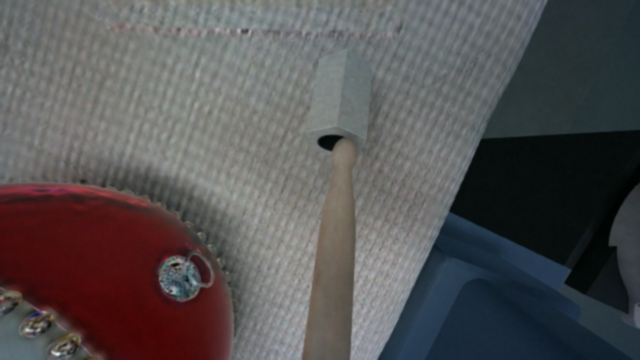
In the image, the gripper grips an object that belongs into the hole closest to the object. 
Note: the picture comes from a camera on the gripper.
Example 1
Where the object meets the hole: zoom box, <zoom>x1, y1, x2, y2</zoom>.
<zoom>280, 110, 420, 250</zoom>
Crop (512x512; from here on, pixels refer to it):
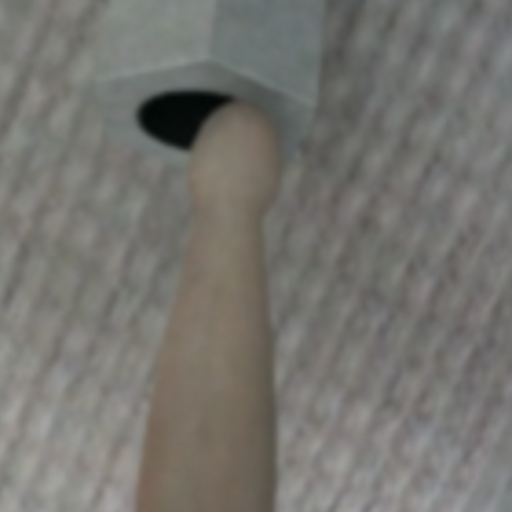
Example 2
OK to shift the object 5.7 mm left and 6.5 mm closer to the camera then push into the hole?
Not yet. That move goes the wrong way. Tilt the object's back end 13° farther from the camera, pivoting on its leading end. Shift the object 5.7 mm left and 6.5 mm farther from the camera. Then slide it straight in.
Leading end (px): [242, 110]
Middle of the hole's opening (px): [202, 124]
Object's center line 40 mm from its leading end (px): [217, 354]
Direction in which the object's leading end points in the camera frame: [0.13, -0.83, 0.53]
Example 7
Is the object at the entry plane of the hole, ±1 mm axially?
Yes
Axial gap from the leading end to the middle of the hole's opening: 0.5 mm
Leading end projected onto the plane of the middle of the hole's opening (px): [242, 107]
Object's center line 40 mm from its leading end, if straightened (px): [211, 377]
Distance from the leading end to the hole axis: 8.7 mm
